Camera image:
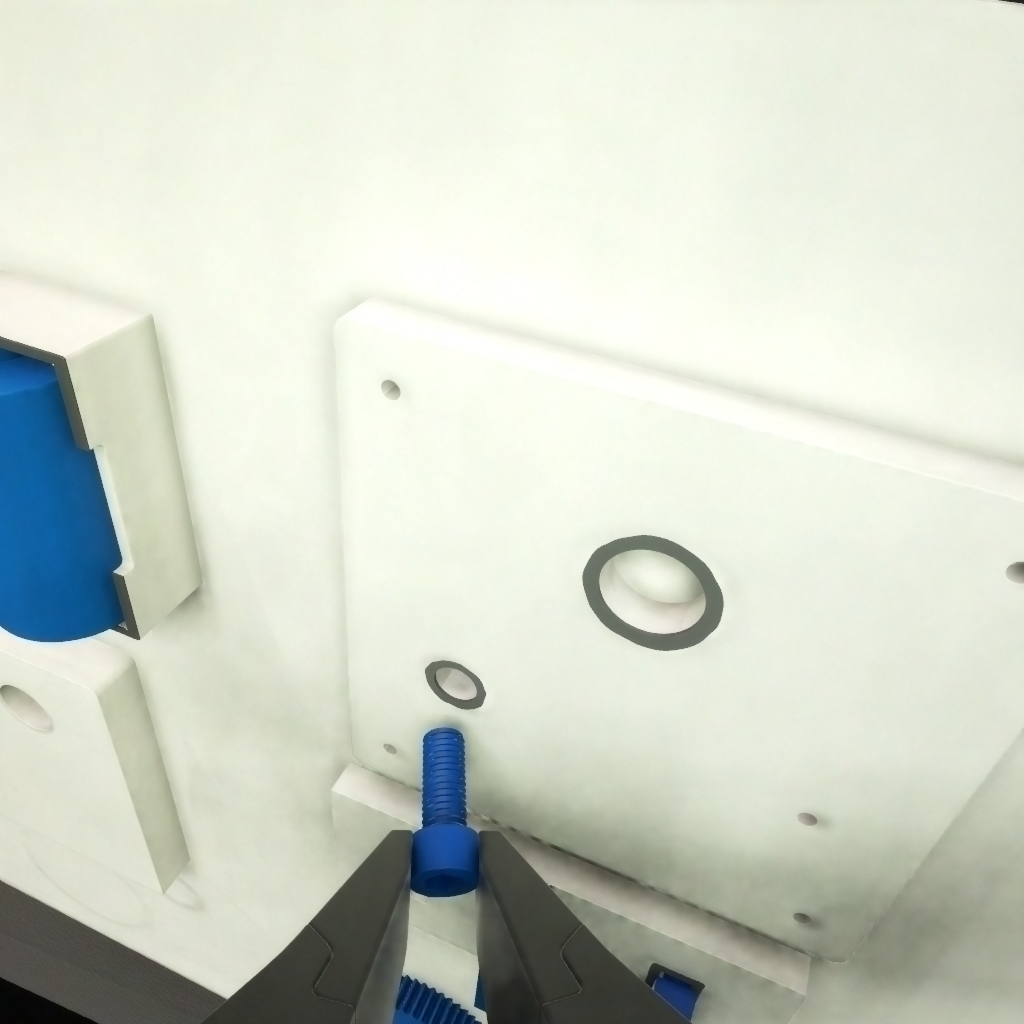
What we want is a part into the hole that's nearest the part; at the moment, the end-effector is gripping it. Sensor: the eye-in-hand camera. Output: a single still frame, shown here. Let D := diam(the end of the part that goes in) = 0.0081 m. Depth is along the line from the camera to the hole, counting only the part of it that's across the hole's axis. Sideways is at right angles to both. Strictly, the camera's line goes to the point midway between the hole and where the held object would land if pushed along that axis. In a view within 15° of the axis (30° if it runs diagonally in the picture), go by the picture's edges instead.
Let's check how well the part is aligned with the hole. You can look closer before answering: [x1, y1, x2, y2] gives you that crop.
[230, 570, 580, 920]
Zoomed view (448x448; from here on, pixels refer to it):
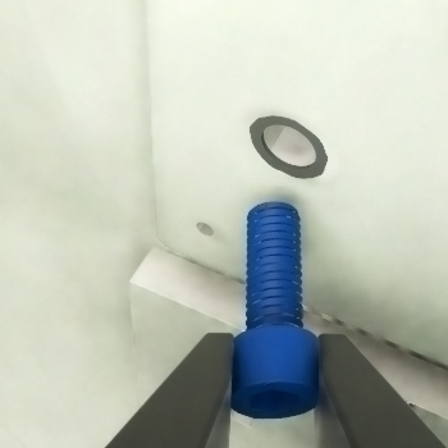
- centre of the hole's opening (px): [288, 147]
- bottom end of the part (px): [273, 215]
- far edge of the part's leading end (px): [265, 229]
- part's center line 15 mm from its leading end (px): [274, 309]
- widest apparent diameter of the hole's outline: 60 px
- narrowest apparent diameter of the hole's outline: 37 px
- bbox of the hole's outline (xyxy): [261, 124, 315, 169]
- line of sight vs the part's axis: 60°
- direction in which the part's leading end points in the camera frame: [-0.07, -0.70, 0.71]
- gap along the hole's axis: 5.4 mm
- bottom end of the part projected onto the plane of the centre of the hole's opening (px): [288, 190]

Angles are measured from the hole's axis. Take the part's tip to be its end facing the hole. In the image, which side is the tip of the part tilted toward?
Left

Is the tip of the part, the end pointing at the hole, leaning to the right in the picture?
No

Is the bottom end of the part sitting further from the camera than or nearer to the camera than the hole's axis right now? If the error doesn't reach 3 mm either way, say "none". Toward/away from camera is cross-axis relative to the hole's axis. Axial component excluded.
further

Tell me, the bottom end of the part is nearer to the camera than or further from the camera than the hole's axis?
further
